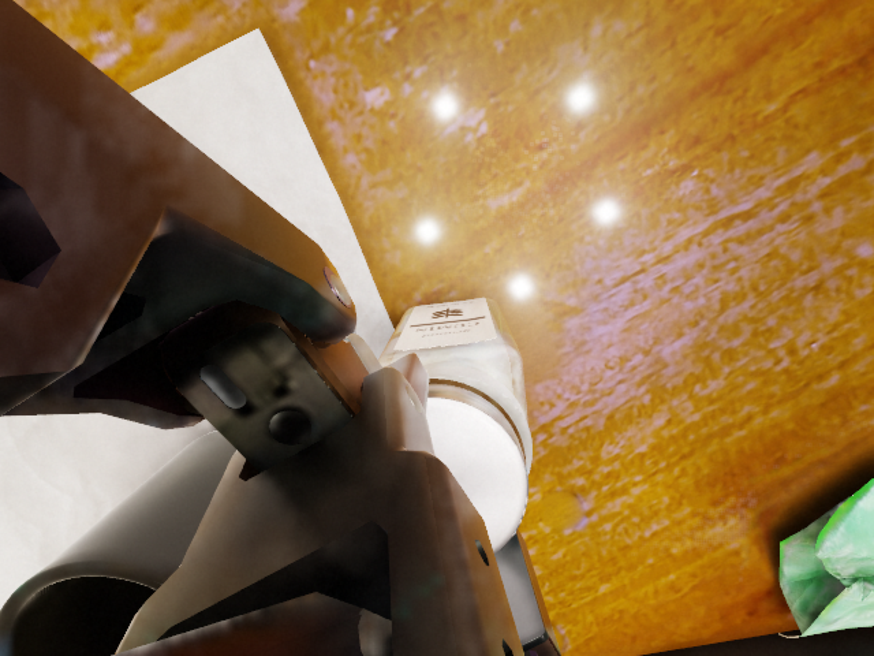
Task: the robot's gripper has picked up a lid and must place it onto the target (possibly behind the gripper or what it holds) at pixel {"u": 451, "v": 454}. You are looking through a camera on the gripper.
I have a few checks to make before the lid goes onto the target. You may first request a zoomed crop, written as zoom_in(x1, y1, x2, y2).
zoom_in(290, 210, 680, 600)
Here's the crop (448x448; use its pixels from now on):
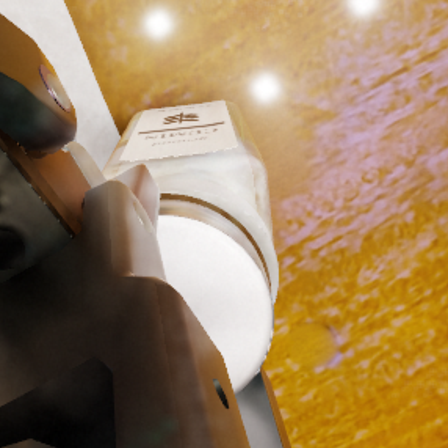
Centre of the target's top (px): (185, 280)
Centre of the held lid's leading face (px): (167, 292)
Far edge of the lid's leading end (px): (160, 387)
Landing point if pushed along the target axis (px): (167, 287)
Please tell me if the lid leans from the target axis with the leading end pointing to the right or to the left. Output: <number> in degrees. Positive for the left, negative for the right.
0
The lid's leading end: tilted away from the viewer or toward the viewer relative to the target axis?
Away
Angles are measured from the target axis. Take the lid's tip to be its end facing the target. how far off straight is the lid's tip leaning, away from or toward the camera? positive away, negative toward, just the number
+5°
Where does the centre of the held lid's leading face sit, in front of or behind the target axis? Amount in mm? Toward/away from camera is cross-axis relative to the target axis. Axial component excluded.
Behind, 1.9 mm
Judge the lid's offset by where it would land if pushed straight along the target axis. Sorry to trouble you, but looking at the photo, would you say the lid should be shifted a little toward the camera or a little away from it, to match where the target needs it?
toward
